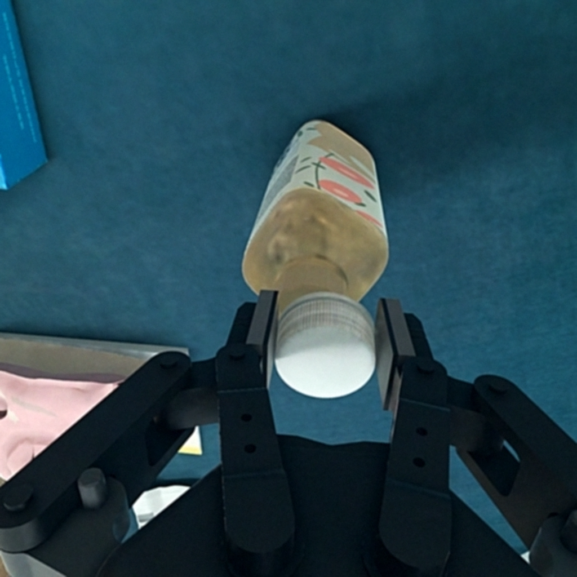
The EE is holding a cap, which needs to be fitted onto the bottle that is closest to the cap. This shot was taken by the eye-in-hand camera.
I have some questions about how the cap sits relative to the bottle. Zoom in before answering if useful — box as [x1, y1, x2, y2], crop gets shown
[260, 200, 450, 390]
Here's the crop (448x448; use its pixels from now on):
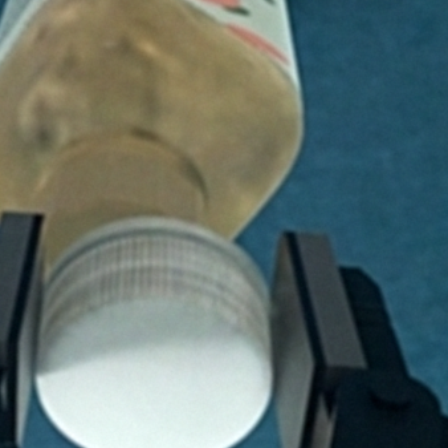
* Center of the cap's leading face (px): (153, 309)
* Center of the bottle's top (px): (113, 280)
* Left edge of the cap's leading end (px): (39, 301)
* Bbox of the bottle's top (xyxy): [19, 199, 209, 354]
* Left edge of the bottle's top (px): (17, 272)
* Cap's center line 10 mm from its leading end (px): (153, 349)
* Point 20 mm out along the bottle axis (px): (105, 358)
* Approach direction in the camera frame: [0.09, -0.54, 0.84]
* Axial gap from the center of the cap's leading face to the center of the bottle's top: 2.9 mm
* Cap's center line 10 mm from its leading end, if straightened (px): (152, 348)
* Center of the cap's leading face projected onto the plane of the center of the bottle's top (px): (154, 298)
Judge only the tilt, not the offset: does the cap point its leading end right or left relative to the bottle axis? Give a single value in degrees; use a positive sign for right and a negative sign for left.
-1
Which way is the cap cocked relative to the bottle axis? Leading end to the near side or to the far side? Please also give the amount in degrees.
2° to the near side
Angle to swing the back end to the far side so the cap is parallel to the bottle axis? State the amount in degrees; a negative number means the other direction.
-2
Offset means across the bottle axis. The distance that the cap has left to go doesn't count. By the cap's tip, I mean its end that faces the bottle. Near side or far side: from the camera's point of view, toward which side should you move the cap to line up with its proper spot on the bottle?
Near side
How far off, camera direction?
3.1 mm too far from the camera.
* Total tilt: 2°
